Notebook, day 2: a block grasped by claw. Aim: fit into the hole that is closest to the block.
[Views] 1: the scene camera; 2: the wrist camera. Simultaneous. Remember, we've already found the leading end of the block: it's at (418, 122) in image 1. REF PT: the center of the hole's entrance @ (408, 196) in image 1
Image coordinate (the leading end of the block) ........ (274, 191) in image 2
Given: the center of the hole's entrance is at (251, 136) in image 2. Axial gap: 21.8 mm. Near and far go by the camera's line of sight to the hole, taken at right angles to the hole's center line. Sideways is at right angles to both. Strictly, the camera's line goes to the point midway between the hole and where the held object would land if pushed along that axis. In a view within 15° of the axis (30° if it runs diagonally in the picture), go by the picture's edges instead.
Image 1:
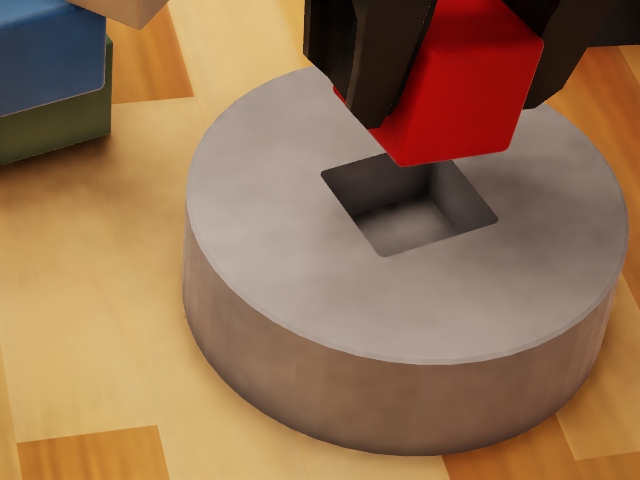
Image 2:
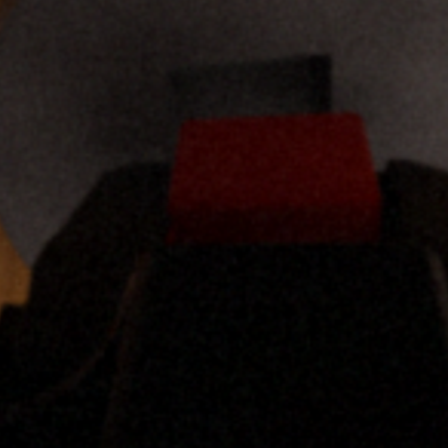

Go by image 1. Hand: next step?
Tilt the block's back end 7 deg to the left and 8 deg nearer to the camera, pivoting on its leading end. Then slide it straight in.
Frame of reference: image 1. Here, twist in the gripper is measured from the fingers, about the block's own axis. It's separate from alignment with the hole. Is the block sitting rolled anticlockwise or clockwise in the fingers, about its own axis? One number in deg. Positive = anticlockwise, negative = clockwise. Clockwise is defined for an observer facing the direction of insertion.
3
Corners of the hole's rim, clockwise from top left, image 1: (317, 172), (434, 138), (501, 221), (380, 258)
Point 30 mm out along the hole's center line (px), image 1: (424, 94)
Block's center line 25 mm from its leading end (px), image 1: (449, 25)
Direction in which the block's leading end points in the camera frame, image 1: [-0.22, 0.78, 0.59]
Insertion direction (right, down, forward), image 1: [-0.08, 0.71, 0.70]
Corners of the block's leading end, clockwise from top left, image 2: (179, 116), (361, 107), (362, 259), (193, 266)
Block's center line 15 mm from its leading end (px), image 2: (275, 239)
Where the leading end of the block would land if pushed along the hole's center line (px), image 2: (252, 138)
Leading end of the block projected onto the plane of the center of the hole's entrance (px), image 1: (407, 195)
